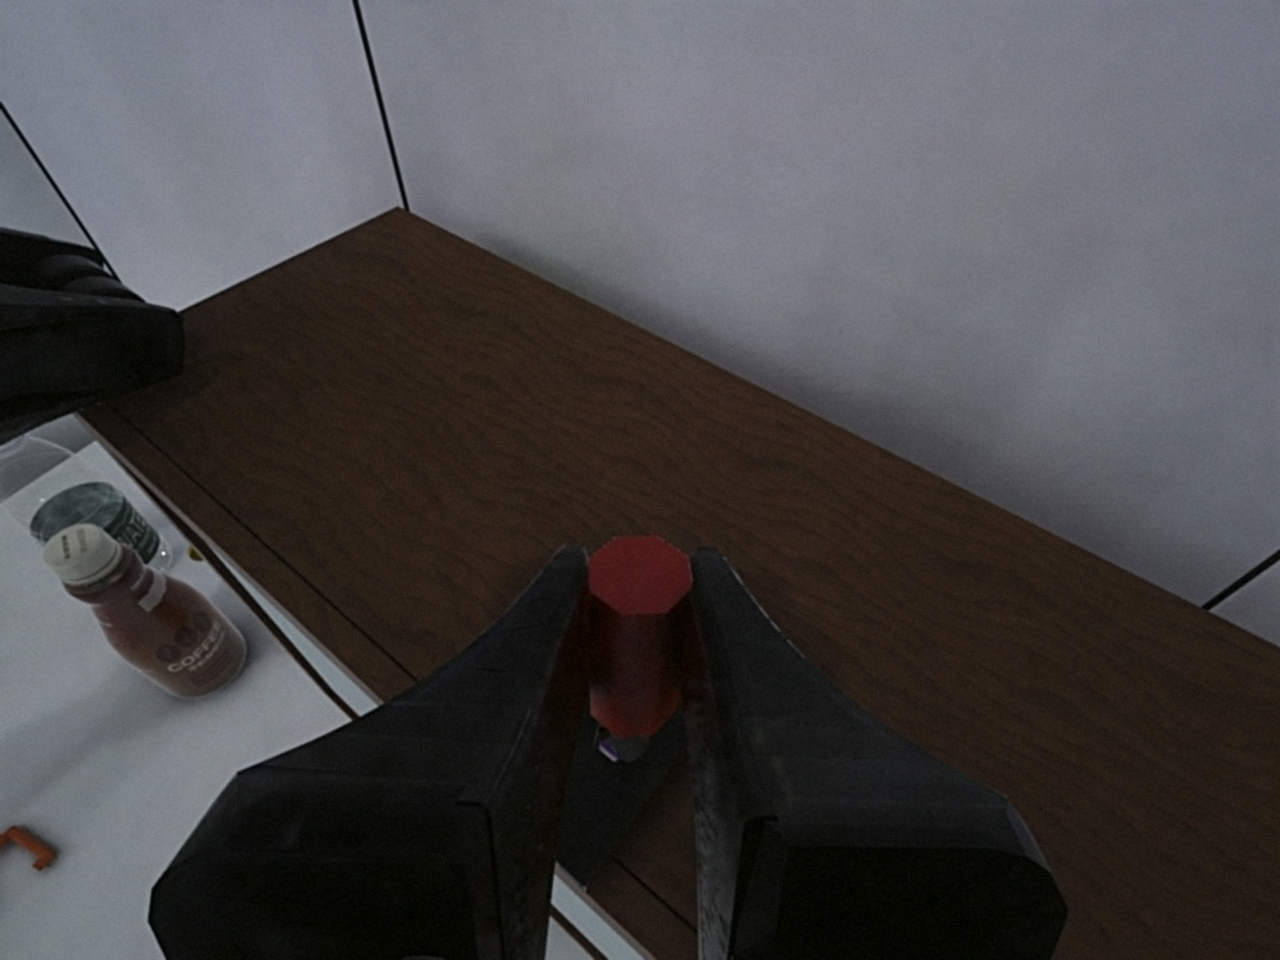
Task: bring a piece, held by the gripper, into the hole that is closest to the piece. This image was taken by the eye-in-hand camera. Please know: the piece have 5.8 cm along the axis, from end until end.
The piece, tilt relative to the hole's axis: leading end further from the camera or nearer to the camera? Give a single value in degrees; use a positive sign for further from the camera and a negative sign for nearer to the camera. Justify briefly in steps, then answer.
Leading end at (628, 752)
50 mm back along its center line: (637, 604)
If it were straight, that would be at (632, 649)
The difference has a component of 47.2 px further from the camera
At about 5.76 px/mm, that's 47.2 / 5.76 = 8.2 mm
Its top leans asin(8.2 / 50) = 9° that way, so its leading end points nearer to the camera
Answer: -9
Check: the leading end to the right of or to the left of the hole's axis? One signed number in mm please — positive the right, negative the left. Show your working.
Leading end at (628, 752), hole at (617, 735)
Gap along the axis ≈ 3.7 mm
Pushed straight in, it lands at (628, 758)
Its miss has a component of 11.2 px to the right
Scale that way ≈ 4.56 px/mm
Offset = 11.2 / 4.56 = 2.5 mm
Answer: +2.5
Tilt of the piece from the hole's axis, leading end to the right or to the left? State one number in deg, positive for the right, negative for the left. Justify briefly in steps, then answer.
Leading end at (628, 752)
50 mm back along its center line: (637, 604)
If it were straight, that would be at (632, 649)
The difference has a component of 5.2 px to the right
At about 6.31 px/mm, that's 5.2 / 6.31 = 0.8 mm
Its top leans asin(0.8 / 50) = 1° that way, so its leading end points to the left
Answer: -1
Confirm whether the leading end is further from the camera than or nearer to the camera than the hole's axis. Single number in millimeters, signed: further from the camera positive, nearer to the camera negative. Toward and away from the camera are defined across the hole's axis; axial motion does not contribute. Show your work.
Leading end at (628, 752), hole at (617, 735)
Gap along the axis ≈ 3.7 mm
Pushed straight in, it lands at (628, 758)
Its miss has a component of 22.3 px nearer to the camera
Scale that way ≈ 4.69 px/mm
Offset = 22.3 / 4.69 = 4.8 mm
Answer: -4.8
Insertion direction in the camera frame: [-0.03, 0.64, 0.77]
